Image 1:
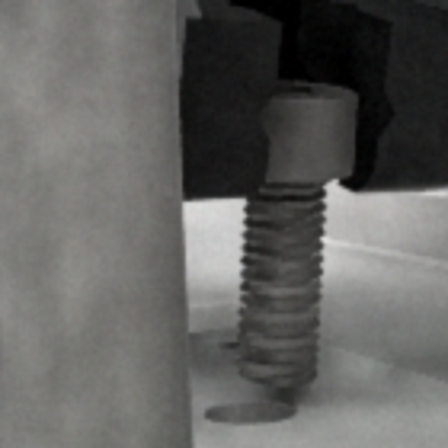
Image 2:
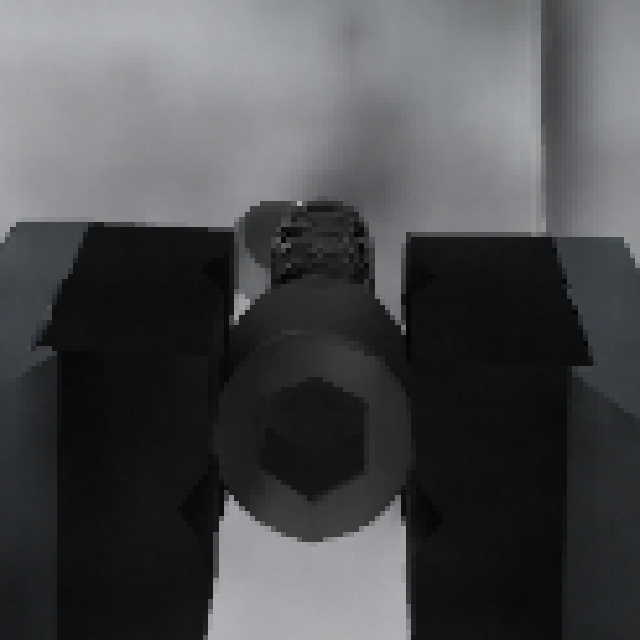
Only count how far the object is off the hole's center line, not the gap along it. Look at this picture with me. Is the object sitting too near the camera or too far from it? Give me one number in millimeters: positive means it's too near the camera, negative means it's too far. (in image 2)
+2.6 mm

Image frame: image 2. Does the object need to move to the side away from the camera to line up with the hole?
Yes

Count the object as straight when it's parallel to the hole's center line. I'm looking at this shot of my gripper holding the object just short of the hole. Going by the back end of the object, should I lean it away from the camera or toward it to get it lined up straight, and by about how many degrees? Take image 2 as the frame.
Toward the camera, 6°

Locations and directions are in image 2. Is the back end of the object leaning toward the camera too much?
No

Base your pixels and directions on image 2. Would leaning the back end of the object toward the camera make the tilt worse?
No

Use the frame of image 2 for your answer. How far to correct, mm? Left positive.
3.4 mm

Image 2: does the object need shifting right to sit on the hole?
no

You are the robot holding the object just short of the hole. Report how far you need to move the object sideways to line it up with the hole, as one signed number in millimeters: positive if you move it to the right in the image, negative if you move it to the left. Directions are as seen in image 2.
-3.4 mm

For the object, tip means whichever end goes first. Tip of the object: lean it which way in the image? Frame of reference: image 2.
Right
